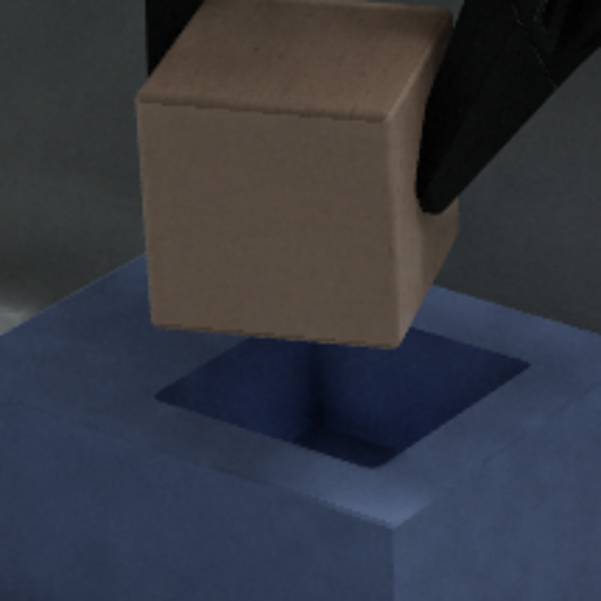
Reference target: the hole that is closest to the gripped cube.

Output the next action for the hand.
Tilt the gripped cube's top 2° away from the camera, pivoting on its leading end. Twist it 21° clockwise, as seen from its top. Shift the gripped cube 6.1 mm right and 11.8 mm away from the camera. Then slide it straight in.

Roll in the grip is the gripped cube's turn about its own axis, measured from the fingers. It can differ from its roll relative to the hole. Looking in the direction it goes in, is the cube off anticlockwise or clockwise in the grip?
anticlockwise

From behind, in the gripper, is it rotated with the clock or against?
against

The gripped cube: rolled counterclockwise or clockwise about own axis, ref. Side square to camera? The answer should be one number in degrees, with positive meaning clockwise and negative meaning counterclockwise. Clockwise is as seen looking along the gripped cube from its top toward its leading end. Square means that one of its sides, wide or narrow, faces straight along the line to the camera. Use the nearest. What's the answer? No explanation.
+17
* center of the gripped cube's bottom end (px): x=308, y=281
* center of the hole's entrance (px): x=343, y=380
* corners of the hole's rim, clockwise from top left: x=148, y=397, x=314, y=297, x=534, y=363, x=375, y=470
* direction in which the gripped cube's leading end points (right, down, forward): [0.01, 0.86, 0.50]
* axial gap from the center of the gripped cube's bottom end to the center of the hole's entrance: 25.7 mm
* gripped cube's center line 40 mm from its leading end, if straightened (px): x=305, y=72
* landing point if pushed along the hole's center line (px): x=310, y=410
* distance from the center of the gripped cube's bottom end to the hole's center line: 13.3 mm
